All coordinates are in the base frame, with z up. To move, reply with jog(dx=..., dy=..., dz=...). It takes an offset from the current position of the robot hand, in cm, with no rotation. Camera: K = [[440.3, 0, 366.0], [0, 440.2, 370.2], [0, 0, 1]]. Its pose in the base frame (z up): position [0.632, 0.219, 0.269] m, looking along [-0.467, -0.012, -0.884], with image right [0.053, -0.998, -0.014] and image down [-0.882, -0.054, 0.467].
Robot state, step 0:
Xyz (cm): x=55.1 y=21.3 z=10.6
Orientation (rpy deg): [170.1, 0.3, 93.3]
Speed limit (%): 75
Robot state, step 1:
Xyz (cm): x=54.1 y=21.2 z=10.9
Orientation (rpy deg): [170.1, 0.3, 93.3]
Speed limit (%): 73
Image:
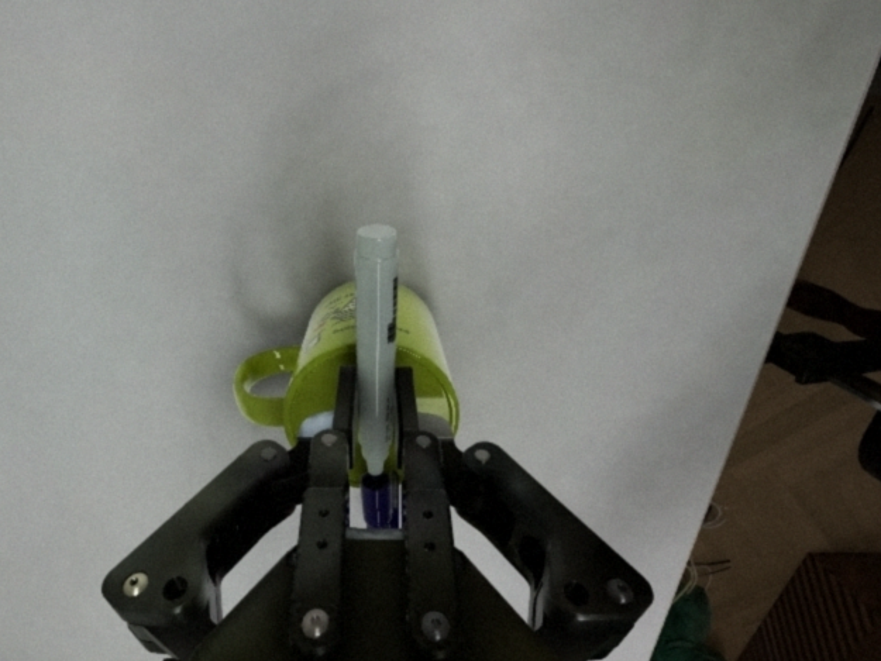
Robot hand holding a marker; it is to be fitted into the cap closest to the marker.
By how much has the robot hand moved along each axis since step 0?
x=-1.0 y=-0.1 z=0.3
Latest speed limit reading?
73%
